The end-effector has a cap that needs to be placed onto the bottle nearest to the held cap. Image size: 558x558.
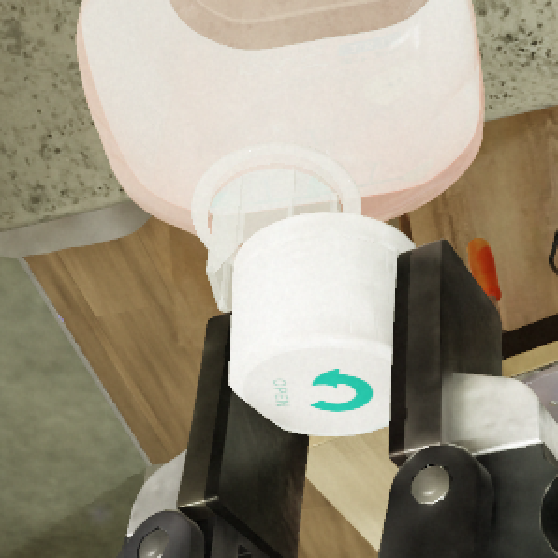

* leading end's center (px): [327, 271]
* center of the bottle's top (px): [277, 283]
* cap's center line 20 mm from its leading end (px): [325, 376]
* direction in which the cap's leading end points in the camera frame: [0.06, -0.80, 0.59]
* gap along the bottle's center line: 8.1 mm
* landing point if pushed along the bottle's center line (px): [327, 238]
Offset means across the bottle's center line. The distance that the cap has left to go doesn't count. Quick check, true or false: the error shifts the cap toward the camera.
True
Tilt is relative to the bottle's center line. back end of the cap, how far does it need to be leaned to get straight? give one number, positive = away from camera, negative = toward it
-10.0°
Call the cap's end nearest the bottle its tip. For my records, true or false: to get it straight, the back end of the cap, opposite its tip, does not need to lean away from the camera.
True
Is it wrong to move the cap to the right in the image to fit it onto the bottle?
Yes
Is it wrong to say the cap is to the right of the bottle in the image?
No
